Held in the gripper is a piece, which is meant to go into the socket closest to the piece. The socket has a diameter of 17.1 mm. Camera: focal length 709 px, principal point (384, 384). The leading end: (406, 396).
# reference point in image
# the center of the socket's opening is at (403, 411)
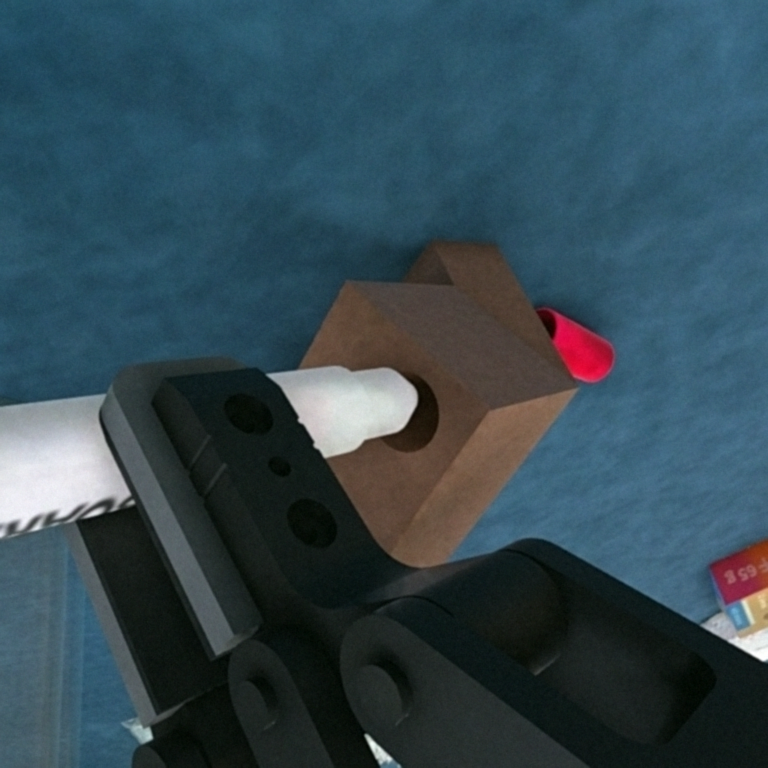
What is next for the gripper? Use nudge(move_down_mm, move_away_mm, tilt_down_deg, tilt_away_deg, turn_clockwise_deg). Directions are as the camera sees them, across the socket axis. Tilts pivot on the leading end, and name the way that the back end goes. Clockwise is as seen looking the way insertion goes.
nudge(2.9, 2.8, 0, -8, 0)
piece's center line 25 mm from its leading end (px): (314, 414)
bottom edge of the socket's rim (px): (412, 452)
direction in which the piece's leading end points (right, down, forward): [0.67, -0.11, 0.73]
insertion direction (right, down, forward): [0.57, -0.09, 0.81]
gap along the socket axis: 2.1 mm
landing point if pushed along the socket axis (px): (411, 395)
